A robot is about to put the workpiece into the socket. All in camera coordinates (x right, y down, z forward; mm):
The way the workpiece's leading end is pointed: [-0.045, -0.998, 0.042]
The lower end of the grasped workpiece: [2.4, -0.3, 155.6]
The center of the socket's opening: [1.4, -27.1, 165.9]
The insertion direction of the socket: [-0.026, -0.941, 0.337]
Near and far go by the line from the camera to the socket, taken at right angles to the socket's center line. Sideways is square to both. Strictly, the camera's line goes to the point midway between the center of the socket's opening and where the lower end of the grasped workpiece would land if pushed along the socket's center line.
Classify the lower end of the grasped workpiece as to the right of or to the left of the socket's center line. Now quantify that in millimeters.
0.3 mm right
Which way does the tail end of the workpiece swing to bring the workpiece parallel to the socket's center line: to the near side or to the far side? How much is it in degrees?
17° to the near side
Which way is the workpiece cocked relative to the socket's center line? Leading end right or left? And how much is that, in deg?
1° left
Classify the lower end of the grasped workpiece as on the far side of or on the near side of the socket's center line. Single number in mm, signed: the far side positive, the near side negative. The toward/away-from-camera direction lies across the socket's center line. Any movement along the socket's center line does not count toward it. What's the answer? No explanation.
-0.6
